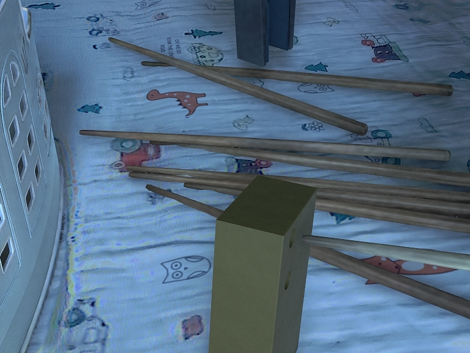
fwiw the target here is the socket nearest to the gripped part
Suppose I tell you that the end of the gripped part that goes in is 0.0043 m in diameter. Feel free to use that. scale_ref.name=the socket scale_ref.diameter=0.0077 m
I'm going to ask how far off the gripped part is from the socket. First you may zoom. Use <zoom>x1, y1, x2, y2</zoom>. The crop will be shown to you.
<zoom>280, 190, 380, 290</zoom>
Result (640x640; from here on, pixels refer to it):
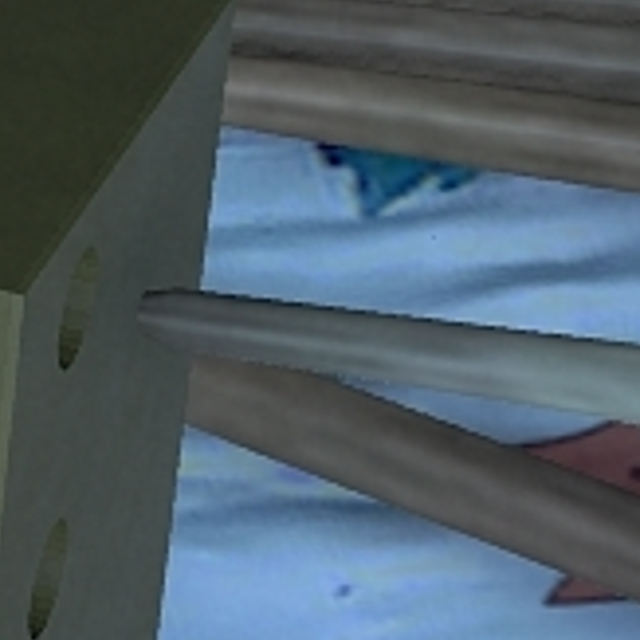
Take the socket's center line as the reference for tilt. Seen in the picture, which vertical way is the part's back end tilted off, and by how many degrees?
Up, 5°
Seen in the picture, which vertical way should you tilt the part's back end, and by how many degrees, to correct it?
Down, 5°
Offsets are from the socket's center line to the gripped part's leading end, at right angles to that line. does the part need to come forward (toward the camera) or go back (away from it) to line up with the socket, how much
forward, 3.3 mm
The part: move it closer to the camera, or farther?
Closer
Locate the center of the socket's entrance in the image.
(78, 307)
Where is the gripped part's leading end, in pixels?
(143, 313)
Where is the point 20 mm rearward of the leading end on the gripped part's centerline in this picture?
(471, 360)
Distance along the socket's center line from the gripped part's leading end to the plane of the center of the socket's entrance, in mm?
3.3 mm
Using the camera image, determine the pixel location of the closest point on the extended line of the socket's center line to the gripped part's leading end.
(130, 320)
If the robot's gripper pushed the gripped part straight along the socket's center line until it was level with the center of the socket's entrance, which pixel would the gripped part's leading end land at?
(91, 300)
